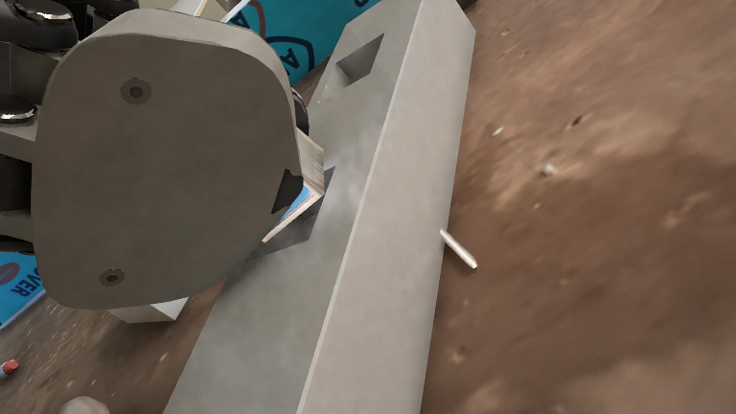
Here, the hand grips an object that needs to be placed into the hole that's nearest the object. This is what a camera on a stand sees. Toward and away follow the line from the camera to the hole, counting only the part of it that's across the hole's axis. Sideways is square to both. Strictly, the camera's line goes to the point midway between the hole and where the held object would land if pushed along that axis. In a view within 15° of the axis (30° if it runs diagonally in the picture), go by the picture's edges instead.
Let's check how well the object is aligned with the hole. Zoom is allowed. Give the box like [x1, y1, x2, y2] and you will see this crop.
[170, 100, 400, 330]
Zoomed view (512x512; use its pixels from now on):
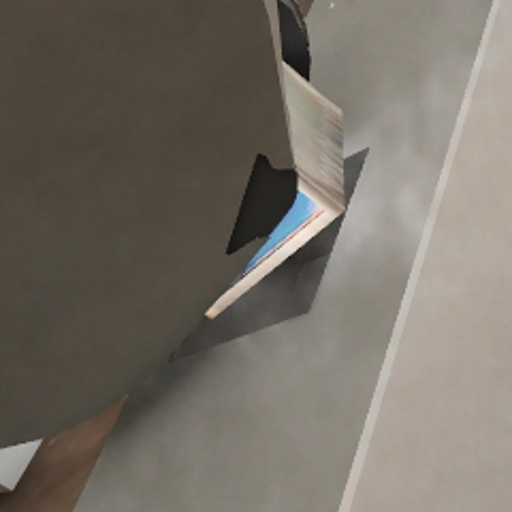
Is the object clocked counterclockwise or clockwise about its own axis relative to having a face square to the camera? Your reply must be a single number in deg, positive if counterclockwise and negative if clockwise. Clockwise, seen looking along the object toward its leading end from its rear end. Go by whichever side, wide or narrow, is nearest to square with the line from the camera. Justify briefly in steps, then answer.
Across its leading end, its midline runs from (219, 261) to (343, 157)
Square to the camera, that would run from (222, 279) to (336, 143)
So it's rolled about 26° clockwise
=> -26
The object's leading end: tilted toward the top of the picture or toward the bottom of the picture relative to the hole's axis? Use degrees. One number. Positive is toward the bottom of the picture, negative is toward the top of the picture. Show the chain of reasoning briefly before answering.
Leading end at (279, 210)
10 mm back along its center line: (211, 154)
If it were straight, that would be at (215, 151)
The difference has a component of 4.5 px toward the bottom of the picture
At about 9.43 px/mm, that's 4.5 / 9.43 = 0.5 mm
Its rear end leans asin(0.5 / 10) = 3° that way, so its leading end points toward the top of the picture
=> -3
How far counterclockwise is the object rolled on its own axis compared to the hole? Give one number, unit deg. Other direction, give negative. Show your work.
Across its leading end, its midline runs from (219, 261) to (343, 157)
Matched to the hole, that would run from (225, 239) to (338, 179)
So it's rolled about 22° counterclockwise
=> 22
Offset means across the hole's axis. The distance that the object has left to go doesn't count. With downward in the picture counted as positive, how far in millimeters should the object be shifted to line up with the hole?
+4.2 mm
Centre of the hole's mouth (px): (270, 253)
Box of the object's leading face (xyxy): [211, 111, 344, 319]
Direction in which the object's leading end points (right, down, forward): [0.66, 0.59, 0.47]
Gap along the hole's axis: 2.1 mm
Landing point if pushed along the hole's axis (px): (292, 222)
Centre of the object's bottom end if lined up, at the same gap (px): (256, 241)
